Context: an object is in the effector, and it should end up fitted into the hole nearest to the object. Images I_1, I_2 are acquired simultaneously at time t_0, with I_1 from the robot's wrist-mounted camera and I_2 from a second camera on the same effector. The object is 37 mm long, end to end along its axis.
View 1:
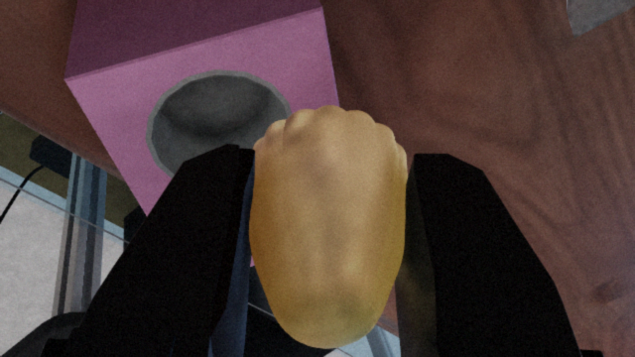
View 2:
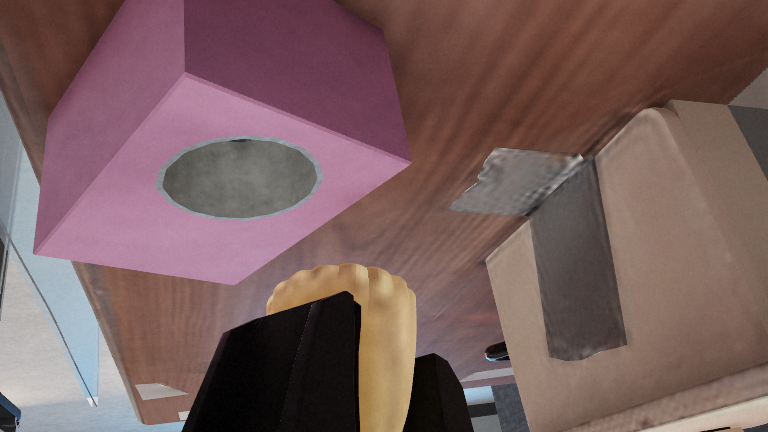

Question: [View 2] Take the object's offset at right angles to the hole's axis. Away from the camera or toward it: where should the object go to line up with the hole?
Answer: Toward it
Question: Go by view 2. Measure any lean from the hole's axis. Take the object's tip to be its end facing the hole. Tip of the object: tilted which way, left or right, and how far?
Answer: 7° to the right
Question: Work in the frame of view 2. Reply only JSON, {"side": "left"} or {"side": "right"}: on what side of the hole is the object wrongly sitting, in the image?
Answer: {"side": "right"}
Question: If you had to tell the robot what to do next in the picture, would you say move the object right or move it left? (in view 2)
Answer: I'd say move it left.
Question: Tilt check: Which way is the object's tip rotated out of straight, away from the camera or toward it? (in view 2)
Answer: The tip is rotated 14° away from the camera.
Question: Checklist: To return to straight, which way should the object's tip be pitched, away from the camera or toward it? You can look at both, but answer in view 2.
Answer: The tip should be pitched 14° toward the camera.
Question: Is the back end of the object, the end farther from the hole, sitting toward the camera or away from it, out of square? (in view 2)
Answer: Toward the camera
